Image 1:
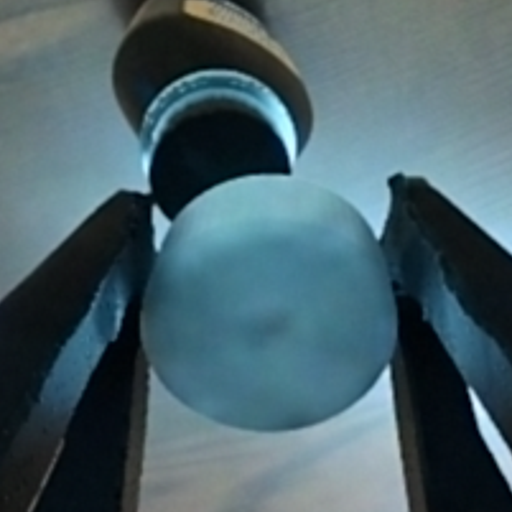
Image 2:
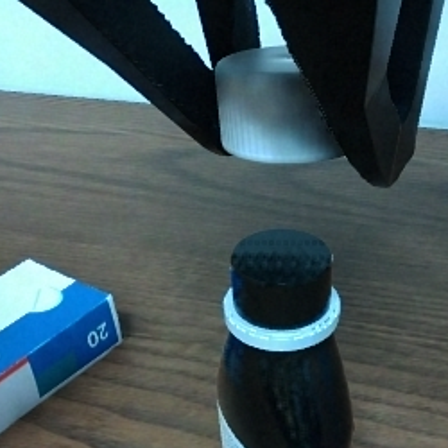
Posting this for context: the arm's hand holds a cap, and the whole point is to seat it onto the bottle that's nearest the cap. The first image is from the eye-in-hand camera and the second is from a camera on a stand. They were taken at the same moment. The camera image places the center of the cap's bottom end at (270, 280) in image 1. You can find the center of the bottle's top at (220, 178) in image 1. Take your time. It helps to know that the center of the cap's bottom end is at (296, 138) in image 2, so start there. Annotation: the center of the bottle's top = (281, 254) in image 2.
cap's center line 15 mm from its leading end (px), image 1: (268, 337)
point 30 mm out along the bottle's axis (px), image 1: (227, 261)
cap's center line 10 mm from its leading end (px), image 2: (293, 88)
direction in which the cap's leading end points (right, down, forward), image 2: [0.03, 0.83, 0.55]
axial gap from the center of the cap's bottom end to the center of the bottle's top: 31.4 mm
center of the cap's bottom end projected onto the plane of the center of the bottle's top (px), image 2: (296, 266)
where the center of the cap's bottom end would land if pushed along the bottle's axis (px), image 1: (252, 190)

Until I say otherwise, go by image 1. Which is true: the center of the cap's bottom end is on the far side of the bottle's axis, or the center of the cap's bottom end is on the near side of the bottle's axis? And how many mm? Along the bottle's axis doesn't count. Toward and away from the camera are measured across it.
far side, 3.1 mm

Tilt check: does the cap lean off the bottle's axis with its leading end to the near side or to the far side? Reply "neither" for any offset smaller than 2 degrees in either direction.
far side

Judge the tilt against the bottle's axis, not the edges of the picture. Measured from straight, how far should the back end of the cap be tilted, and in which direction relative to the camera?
4.1°, away from the camera

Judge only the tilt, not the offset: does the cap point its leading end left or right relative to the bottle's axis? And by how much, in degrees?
right, 5.6 degrees

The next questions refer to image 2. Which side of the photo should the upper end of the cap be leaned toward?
The right.

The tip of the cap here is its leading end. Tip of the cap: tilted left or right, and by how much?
Right by 3.4°

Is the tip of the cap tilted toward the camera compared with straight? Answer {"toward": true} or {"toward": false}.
{"toward": true}

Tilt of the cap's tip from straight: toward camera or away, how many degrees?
Toward, 6.1°
